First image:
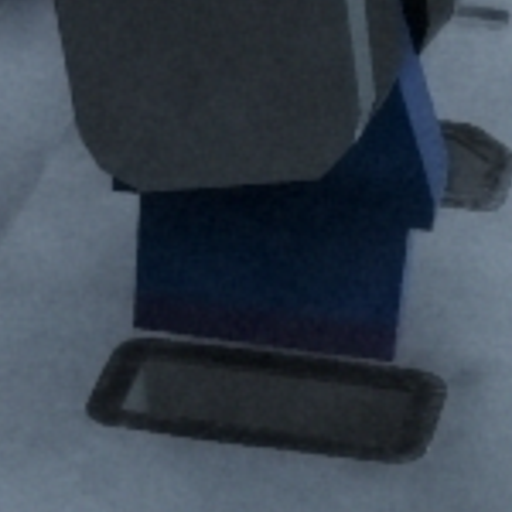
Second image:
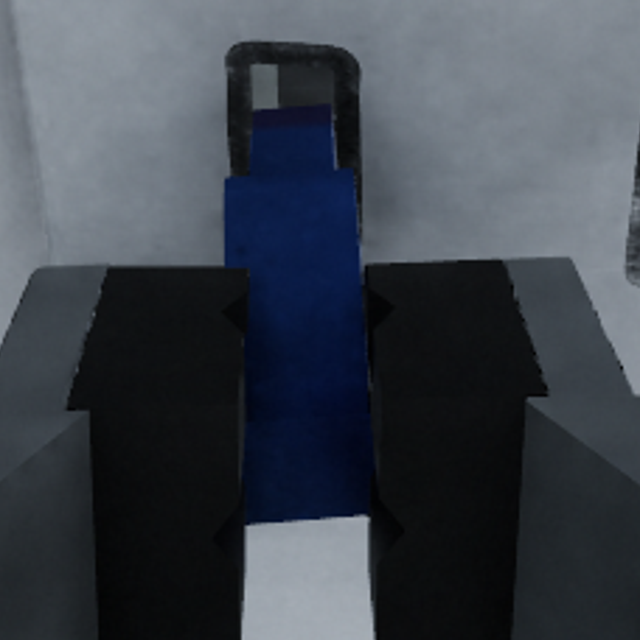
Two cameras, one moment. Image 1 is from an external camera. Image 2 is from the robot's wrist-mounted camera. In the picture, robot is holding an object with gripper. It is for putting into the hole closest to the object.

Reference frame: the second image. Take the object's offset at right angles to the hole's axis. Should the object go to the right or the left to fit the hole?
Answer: It should go to the left.
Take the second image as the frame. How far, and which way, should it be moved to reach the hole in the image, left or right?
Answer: 1.4 mm left
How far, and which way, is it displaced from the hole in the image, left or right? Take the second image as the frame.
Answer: 1.4 mm right
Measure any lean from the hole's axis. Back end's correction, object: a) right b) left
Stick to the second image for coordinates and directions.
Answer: b
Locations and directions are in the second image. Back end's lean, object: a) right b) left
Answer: a
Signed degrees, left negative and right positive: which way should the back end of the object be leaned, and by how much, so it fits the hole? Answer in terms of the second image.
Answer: -10°
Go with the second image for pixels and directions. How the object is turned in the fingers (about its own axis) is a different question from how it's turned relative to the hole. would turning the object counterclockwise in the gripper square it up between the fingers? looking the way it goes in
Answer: no
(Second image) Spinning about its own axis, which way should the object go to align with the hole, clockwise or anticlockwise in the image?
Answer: It should go clockwise.
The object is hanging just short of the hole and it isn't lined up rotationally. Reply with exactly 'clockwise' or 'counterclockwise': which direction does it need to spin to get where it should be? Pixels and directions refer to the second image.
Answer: clockwise
